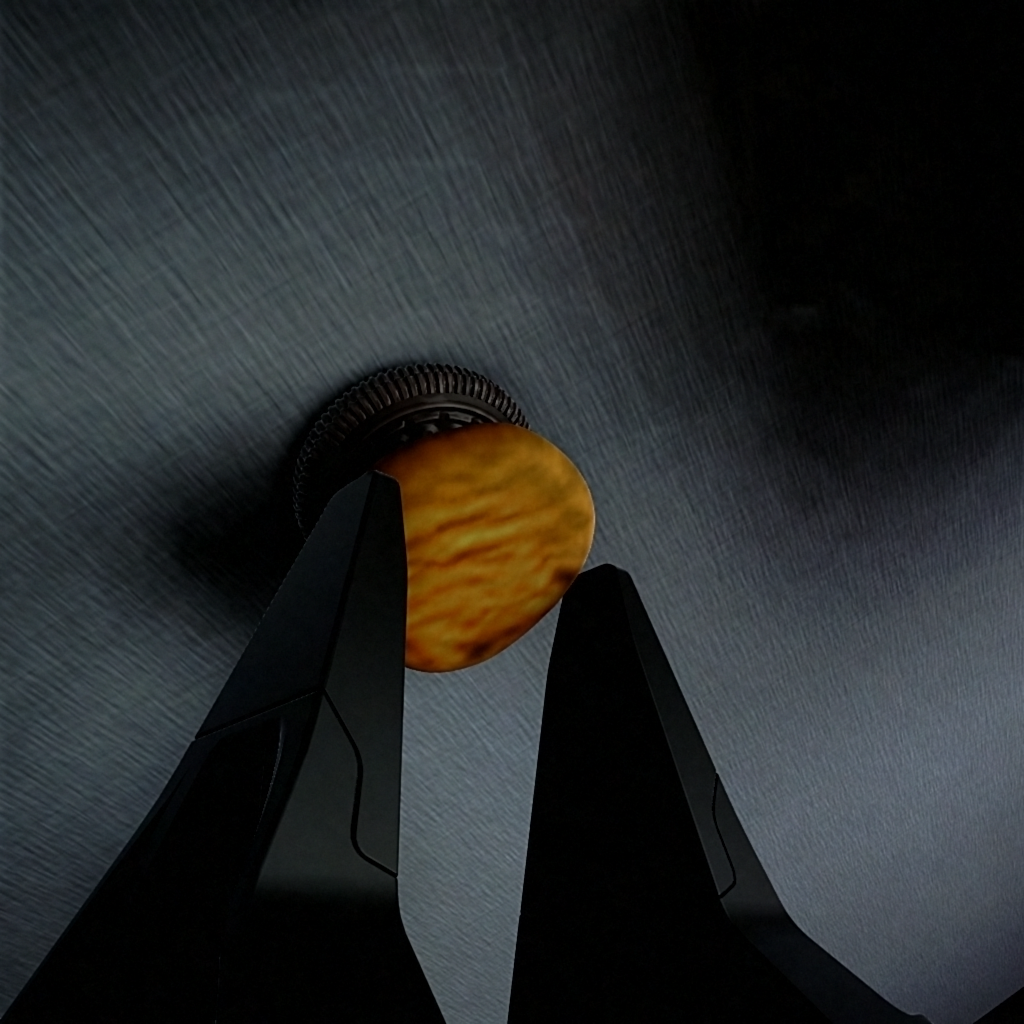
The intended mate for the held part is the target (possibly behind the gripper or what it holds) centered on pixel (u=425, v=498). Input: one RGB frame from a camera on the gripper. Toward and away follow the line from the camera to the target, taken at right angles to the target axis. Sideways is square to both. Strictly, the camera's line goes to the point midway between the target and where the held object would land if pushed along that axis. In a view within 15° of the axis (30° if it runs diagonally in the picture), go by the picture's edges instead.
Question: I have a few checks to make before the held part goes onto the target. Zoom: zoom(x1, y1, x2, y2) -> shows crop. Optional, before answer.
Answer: zoom(240, 290, 730, 780)
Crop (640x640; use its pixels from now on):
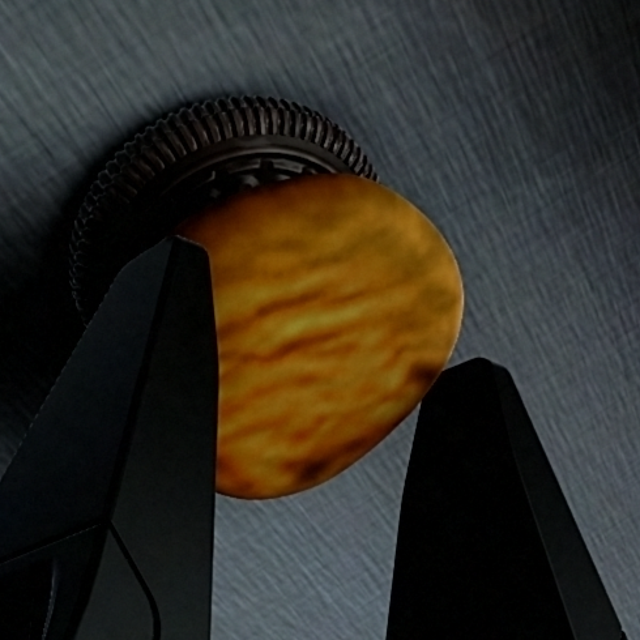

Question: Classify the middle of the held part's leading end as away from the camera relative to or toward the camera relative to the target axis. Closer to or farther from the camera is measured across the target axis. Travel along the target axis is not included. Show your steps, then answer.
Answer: Leading end at [281, 330], target at [241, 272]
Gap along the axis ≈ 17.1 mm
Pushed straight on, it lands at [234, 257]
Its miss has a component of 16.4 px toward the camera
Scale that way ≈ 6.05 px/mm
Offset = 16.4 / 6.05 = 2.7 mm
So: toward
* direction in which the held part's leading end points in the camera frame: [-0.42, -0.52, 0.75]
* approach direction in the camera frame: [-0.40, -0.53, 0.74]
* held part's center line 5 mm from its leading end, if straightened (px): [296, 354]
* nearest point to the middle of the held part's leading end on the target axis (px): [288, 346]
